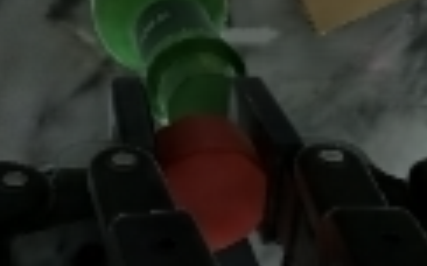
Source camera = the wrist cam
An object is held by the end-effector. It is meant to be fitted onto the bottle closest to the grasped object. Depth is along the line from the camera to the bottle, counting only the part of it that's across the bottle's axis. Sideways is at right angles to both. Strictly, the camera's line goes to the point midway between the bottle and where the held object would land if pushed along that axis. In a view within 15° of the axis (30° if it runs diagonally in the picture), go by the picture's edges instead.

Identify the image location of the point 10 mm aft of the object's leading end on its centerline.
(206, 189)

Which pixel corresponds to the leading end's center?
(197, 163)

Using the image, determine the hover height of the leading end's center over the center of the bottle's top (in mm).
28.5 mm

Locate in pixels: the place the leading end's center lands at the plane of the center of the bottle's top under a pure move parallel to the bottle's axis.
(177, 104)

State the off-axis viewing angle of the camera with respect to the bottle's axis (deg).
28 deg

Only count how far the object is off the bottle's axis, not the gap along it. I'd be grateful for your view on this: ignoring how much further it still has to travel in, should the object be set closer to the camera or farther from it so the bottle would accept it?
farther

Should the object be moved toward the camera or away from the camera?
away from the camera

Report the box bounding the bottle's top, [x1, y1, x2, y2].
[166, 73, 247, 147]

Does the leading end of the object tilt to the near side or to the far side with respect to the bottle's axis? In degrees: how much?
Near side, 1 deg

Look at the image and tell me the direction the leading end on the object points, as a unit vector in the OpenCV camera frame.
[-0.09, -0.36, 0.93]

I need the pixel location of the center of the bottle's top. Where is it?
(207, 111)

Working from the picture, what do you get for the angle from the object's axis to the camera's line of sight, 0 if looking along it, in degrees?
32 deg
